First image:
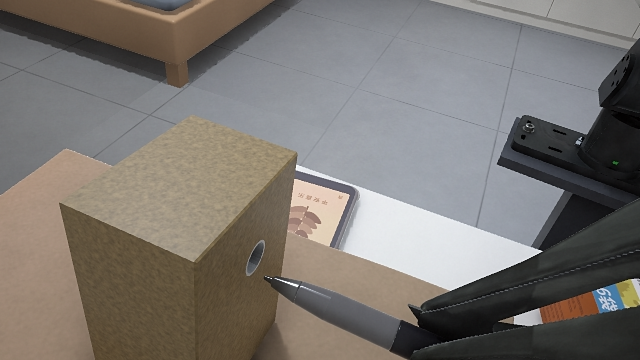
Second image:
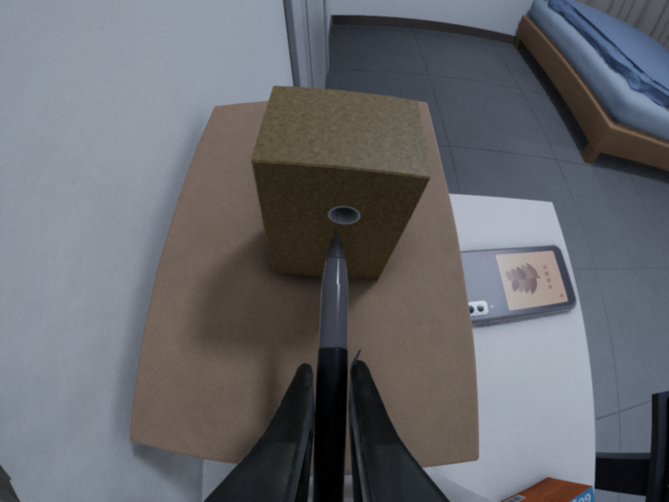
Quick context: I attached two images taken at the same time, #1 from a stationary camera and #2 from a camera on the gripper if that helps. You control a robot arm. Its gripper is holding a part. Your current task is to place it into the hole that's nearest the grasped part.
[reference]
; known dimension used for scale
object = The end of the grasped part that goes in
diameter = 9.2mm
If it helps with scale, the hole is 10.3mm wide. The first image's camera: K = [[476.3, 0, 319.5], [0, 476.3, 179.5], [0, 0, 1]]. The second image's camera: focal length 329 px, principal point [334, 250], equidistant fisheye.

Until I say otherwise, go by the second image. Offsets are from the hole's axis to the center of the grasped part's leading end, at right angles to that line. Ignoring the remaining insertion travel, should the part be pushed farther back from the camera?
No.
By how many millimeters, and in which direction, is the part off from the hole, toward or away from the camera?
4.0 mm away from the camera
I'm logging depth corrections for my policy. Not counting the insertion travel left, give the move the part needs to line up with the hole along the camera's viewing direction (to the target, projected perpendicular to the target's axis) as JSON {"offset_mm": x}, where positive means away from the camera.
{"offset_mm": -4.0}
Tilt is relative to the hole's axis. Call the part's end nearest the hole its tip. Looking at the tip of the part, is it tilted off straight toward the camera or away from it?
Toward
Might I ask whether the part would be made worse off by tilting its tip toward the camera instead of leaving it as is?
Yes
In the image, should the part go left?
No
